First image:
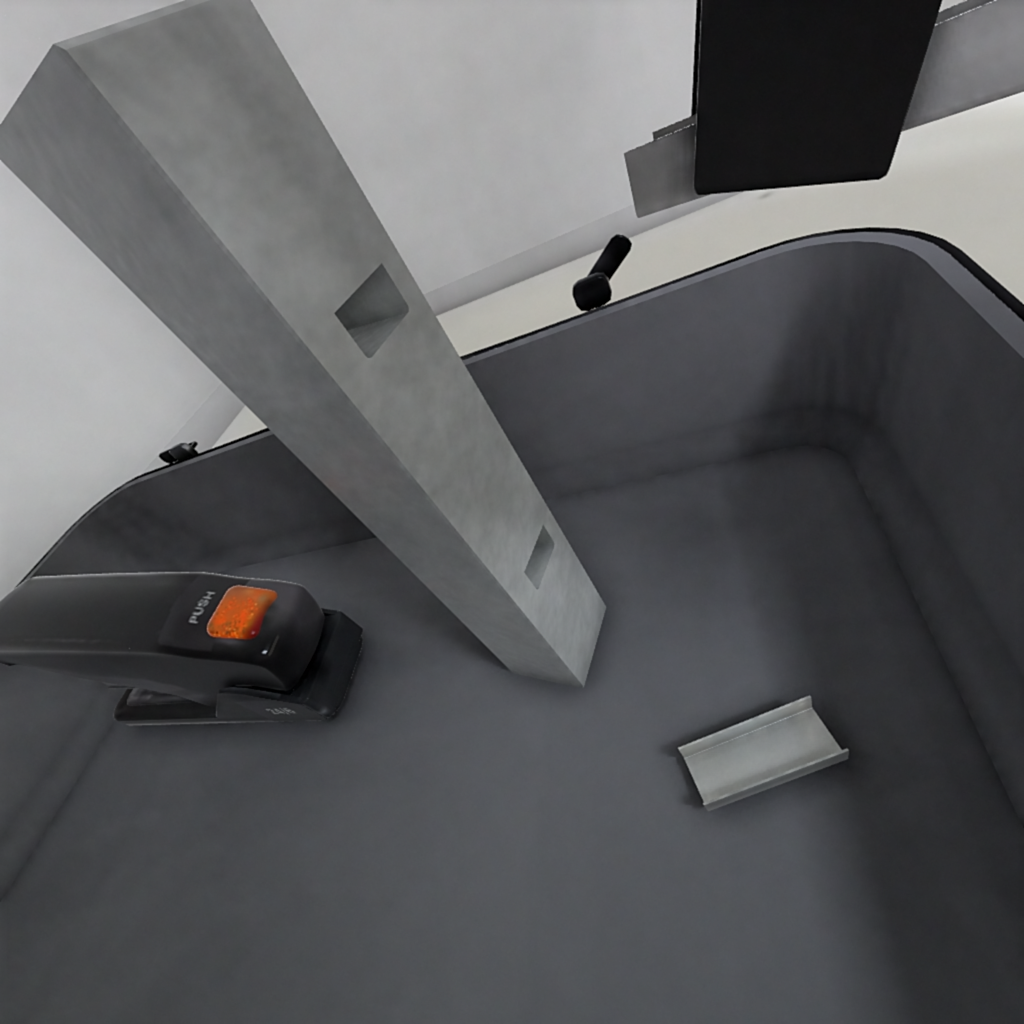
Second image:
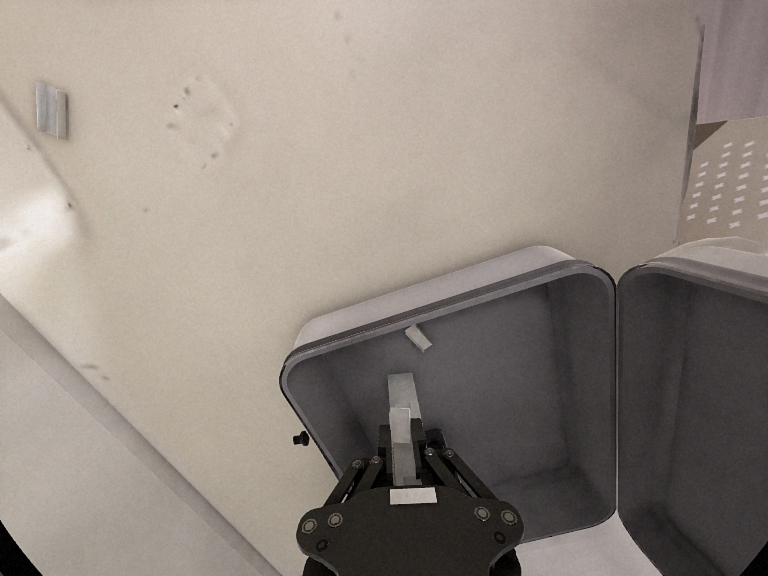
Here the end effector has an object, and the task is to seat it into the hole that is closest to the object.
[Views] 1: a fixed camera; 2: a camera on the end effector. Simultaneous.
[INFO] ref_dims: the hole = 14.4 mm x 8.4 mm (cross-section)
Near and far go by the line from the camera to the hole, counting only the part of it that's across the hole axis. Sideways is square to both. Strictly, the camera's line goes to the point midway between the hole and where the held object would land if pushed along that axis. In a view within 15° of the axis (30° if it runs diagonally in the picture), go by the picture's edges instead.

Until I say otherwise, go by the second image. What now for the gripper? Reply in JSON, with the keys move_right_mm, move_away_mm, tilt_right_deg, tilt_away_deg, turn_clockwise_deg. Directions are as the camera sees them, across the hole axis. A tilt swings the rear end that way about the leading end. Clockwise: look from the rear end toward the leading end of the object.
{"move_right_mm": 6.3, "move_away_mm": 3.4, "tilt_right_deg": -1, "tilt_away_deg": 0, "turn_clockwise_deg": -10}
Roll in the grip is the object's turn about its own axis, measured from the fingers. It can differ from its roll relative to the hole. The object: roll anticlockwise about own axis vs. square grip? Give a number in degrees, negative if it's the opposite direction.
-8.1
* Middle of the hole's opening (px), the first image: (375, 311)
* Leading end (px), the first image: (645, 174)
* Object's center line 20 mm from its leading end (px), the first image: (857, 94)
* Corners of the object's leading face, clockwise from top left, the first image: (623, 153), (653, 131), (663, 191), (637, 220)
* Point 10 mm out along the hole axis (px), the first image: (421, 296)
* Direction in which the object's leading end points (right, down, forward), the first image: [-0.83, -0.01, 0.55]
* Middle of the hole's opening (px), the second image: (413, 481)
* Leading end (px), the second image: (401, 446)
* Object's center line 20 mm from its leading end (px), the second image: (400, 425)
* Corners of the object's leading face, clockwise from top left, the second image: (392, 441), (411, 443), (411, 452), (391, 450)
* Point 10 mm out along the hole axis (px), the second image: (412, 473)
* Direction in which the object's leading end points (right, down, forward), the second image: [0.06, 0.90, 0.43]
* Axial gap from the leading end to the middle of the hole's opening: 43.0 mm
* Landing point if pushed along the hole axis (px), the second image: (404, 487)
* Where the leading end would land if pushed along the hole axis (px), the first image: (383, 271)
